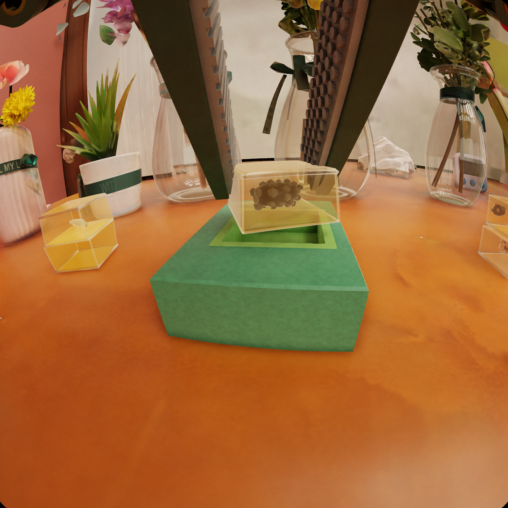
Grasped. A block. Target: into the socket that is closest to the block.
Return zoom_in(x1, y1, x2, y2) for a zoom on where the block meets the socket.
zoom_in(190, 120, 380, 310)
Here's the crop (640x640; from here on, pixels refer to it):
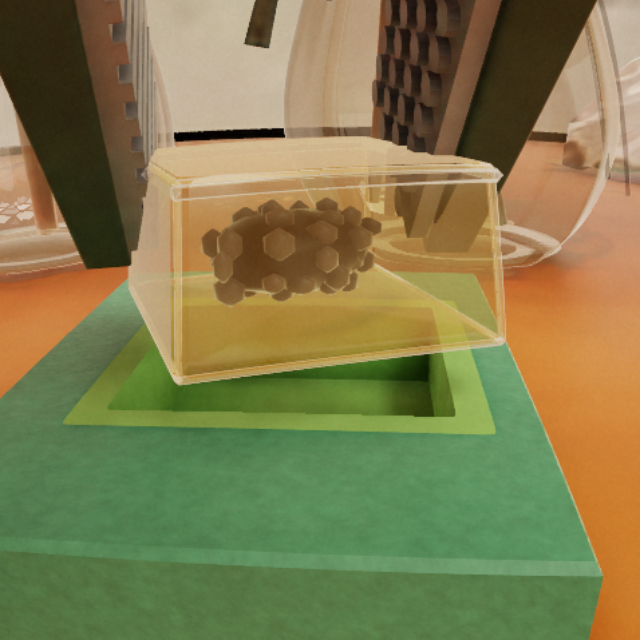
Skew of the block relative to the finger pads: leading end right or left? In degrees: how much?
0 deg
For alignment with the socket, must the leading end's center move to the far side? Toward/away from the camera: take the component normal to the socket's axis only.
Yes
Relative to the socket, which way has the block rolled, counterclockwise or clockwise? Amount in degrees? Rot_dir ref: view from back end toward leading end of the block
23 deg counterclockwise
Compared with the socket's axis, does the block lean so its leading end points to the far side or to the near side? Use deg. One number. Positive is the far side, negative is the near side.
0
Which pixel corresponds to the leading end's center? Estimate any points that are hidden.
(295, 312)
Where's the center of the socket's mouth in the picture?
(294, 349)
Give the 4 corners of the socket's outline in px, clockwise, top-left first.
(183, 305), (431, 307), (456, 417), (104, 409)
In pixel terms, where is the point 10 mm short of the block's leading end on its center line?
(292, 212)
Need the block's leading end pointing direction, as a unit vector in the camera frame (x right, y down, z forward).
[0.06, 0.90, 0.44]
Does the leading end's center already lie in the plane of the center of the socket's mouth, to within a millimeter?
No
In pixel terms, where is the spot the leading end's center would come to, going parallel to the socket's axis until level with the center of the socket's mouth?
(296, 354)
